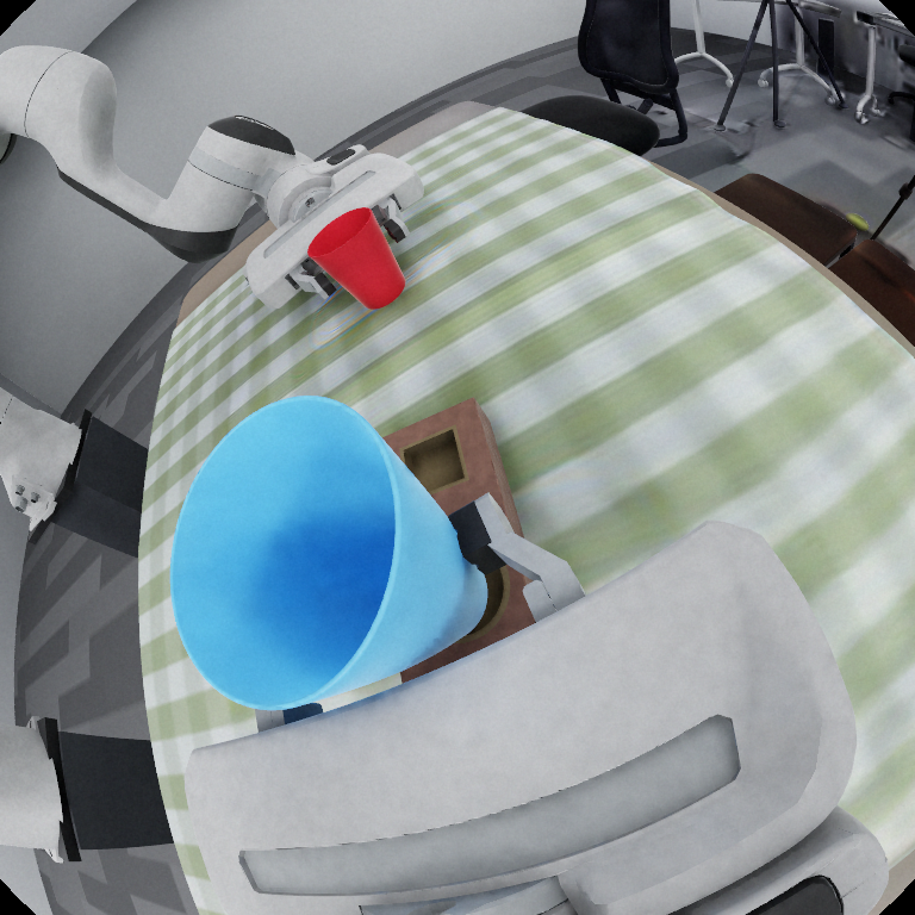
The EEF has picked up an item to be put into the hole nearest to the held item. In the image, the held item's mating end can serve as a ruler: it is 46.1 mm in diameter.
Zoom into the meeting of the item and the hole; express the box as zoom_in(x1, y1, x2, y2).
zoom_in(140, 310, 600, 770)
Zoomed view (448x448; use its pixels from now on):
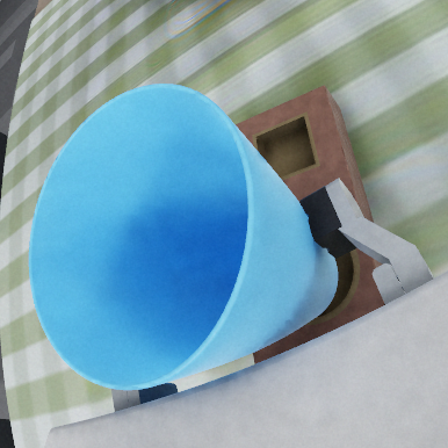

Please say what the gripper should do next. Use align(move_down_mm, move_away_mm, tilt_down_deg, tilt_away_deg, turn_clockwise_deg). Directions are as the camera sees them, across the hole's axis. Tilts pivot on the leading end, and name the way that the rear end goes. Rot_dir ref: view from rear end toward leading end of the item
align(-5.0, 3.3, -3, 4, 0)
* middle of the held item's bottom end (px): (294, 277)
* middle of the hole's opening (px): (308, 272)
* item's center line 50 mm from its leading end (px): (239, 264)
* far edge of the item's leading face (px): (256, 262)
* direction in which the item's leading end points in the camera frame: [0.35, 0.38, 0.86]
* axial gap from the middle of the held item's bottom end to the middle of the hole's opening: 19 mm
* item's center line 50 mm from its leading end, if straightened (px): (234, 255)
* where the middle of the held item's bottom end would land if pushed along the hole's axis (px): (310, 283)
